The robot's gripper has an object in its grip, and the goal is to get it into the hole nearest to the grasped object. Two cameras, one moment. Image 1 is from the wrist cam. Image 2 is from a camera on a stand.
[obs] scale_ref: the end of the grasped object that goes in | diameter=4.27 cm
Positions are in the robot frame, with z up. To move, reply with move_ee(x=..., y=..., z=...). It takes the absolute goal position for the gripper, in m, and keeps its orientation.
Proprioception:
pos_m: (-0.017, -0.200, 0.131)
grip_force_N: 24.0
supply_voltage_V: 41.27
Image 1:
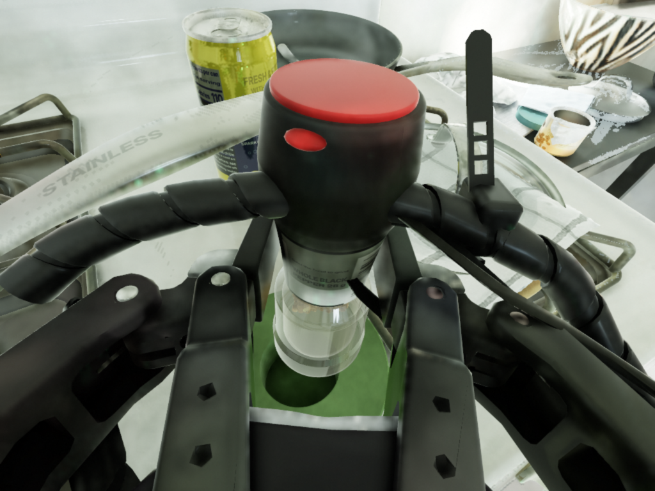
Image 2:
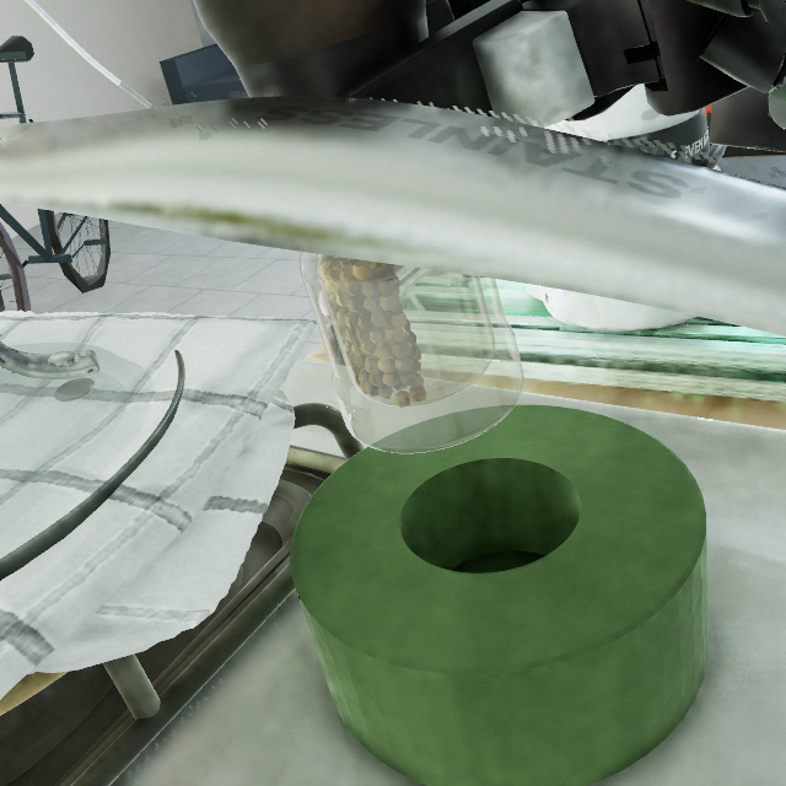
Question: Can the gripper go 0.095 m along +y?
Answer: move_ee(x=-0.017, y=-0.105, z=0.131)
